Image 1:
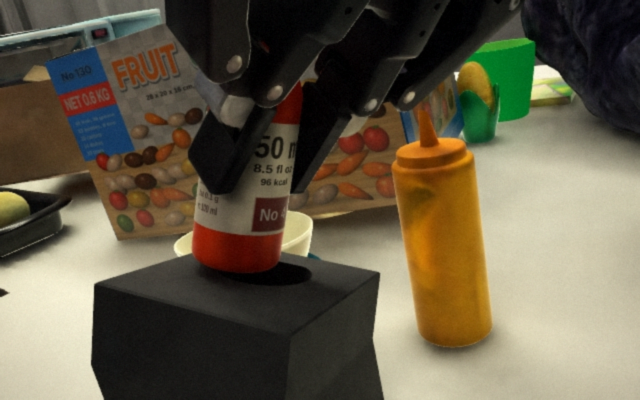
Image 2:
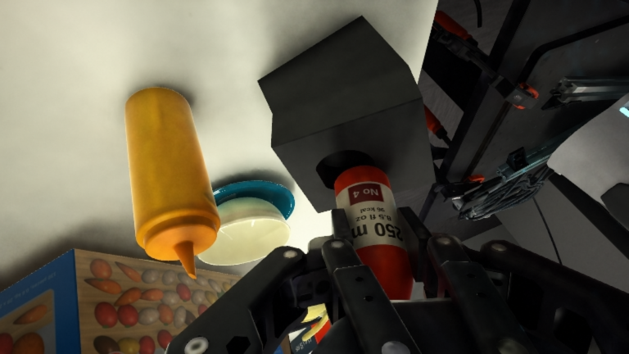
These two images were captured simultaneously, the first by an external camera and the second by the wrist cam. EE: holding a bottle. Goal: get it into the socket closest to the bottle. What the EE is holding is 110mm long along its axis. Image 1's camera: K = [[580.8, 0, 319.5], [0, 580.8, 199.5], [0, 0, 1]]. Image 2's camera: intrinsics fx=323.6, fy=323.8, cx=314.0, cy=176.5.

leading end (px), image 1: (235, 260)
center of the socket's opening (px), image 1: (264, 270)
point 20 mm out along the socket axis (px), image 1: (269, 218)
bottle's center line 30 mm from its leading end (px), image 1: (244, 181)
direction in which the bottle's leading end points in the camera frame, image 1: [-0.14, 0.97, 0.19]
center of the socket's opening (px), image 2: (345, 171)
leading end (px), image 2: (360, 182)
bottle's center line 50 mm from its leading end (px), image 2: (374, 256)
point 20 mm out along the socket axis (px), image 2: (349, 198)
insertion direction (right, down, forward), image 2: [-0.05, -0.76, 0.65]
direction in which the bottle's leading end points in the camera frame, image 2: [-0.05, -0.72, 0.69]
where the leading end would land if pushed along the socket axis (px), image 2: (359, 178)
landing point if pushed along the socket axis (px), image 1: (234, 269)
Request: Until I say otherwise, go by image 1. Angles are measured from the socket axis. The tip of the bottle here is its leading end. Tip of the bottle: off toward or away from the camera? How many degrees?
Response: Away, 2°
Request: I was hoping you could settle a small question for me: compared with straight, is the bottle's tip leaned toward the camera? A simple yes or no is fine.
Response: No
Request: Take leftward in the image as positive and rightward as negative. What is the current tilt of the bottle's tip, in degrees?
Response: 2°
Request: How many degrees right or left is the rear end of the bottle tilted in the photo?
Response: 2° right.
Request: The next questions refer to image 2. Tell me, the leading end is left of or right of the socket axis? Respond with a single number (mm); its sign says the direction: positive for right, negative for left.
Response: 7.7
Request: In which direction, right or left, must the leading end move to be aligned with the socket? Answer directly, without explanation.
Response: left
